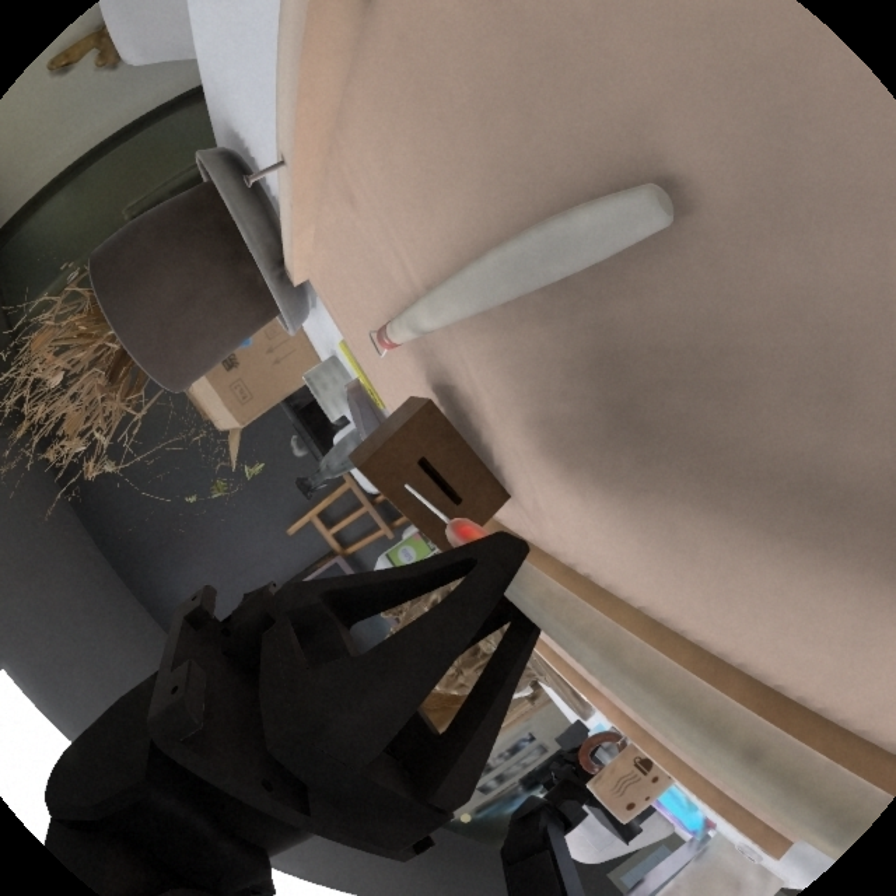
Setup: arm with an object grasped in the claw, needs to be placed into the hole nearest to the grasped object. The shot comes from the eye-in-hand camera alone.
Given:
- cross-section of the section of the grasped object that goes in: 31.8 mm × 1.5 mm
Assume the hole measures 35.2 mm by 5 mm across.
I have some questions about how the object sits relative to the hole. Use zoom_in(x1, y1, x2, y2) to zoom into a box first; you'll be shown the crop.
zoom_in(350, 440, 490, 580)
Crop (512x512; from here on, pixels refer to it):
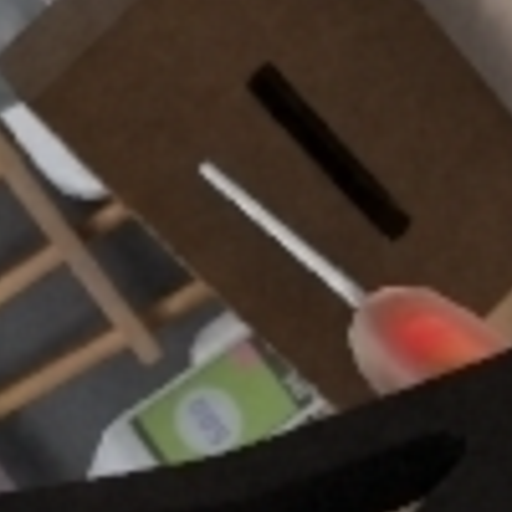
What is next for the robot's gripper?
Roll the object 6° clockwise, as seen from its rear end. Move the object 9.3 mm right and 9.0 mm up in the image. Then guide it straight in.
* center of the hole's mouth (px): (332, 155)
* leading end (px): (274, 223)
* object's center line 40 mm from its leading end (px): (383, 318)
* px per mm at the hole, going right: 6.5
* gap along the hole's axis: 0.8 mm
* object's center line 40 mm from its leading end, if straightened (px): (384, 319)
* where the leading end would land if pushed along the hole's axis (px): (272, 222)
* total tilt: 0°
